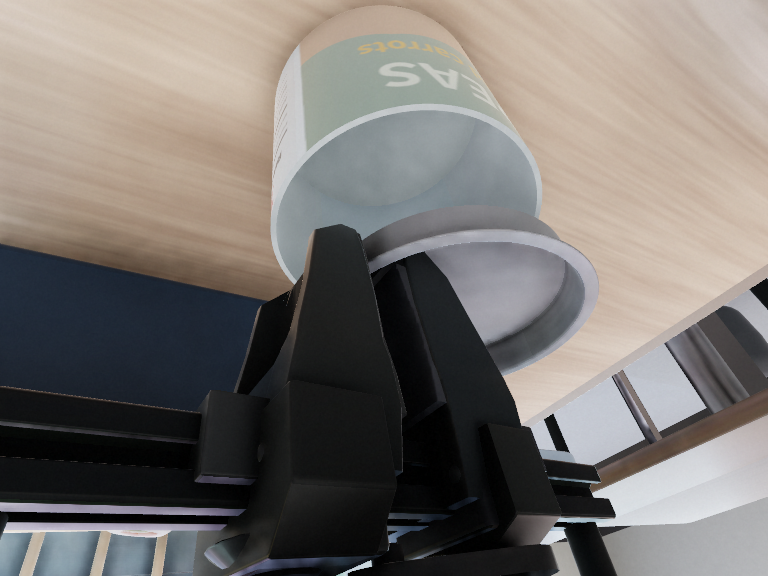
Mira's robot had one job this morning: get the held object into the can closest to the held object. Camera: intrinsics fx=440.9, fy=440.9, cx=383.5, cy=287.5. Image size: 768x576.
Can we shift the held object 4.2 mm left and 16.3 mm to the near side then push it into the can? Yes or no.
No. Swing the held object's tail end 3° right and 3° to the near side, pivoting on its leading end. Then make that move, and push it straight in.
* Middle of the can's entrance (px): (409, 234)
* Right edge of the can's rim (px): (538, 195)
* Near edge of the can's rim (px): (372, 118)
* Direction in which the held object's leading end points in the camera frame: [-0.10, -0.79, 0.60]
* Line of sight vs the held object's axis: 55°
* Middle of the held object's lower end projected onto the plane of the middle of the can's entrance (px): (438, 273)
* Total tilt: 5°
